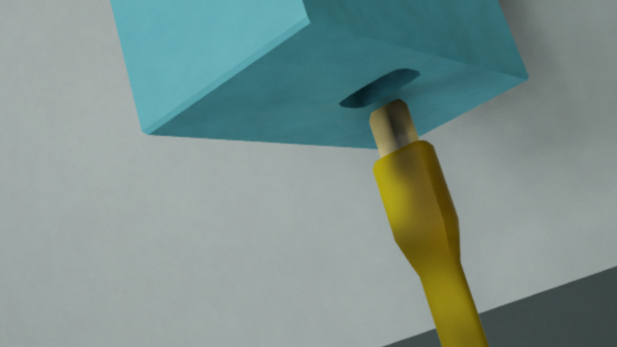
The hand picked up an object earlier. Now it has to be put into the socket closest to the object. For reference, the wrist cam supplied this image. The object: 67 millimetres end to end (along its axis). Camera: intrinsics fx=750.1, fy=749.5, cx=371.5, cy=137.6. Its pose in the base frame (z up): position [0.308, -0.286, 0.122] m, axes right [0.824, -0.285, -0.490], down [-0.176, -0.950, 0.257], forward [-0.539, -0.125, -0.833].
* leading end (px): [385, 106]
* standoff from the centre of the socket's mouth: 1 mm
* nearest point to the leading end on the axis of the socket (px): [382, 96]
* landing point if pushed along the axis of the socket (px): [383, 99]

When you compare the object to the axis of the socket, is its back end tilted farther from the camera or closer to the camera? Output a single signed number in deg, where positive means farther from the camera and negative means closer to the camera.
-0.4

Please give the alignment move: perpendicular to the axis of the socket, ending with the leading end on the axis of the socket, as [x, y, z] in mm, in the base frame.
[2.2, 1.9, 3.8]

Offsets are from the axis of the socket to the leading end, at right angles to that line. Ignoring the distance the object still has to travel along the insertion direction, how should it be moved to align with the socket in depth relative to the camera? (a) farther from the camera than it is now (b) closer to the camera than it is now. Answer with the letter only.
b

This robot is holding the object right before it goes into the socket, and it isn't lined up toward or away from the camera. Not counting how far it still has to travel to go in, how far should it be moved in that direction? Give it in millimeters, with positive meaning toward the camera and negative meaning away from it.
+5 mm

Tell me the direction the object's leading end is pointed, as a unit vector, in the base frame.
[-0.23, 0.92, -0.33]

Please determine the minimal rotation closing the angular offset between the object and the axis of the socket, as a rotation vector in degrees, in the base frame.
[1, 0, 0]

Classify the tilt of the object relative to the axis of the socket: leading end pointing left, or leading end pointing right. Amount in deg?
0.7° right

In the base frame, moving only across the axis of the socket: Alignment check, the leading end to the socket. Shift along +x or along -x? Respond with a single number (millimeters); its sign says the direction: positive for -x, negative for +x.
-2
